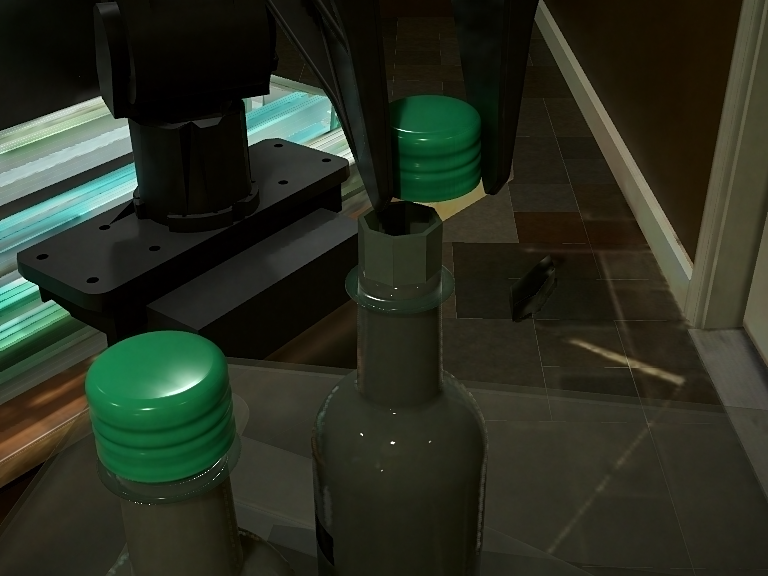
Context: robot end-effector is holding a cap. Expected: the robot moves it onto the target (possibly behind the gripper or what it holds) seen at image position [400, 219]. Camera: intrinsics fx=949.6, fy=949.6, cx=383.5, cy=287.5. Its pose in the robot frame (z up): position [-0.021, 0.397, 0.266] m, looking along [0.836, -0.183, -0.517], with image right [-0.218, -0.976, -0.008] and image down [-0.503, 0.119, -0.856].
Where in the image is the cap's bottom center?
(427, 177)
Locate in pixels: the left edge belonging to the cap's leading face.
(374, 178)
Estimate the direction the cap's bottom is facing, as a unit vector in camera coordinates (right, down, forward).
[0.04, 0.83, 0.56]
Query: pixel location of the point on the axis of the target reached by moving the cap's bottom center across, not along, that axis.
(400, 193)
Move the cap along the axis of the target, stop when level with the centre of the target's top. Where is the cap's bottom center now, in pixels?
(427, 202)
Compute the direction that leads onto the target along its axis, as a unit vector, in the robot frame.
[0.00, 0.00, -1.00]
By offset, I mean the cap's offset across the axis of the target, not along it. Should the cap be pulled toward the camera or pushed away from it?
pulled
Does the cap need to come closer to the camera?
Yes.
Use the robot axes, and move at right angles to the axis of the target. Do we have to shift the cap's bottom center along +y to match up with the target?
yes
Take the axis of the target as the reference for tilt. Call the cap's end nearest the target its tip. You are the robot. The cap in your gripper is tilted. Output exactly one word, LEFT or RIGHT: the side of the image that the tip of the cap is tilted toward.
RIGHT
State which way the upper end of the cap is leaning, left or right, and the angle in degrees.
Left, 2 degrees
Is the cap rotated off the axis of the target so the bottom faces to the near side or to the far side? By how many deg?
3° to the far side
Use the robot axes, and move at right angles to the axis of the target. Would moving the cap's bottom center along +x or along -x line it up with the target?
-x
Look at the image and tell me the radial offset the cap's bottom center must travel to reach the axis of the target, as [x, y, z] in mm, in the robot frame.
[-7.1, 8.4, 0.0]
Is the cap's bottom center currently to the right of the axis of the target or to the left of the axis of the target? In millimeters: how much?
6.4 mm right
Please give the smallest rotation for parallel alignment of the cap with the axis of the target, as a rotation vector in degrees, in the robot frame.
[2, 3, 0]
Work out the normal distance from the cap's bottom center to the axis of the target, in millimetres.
11.0
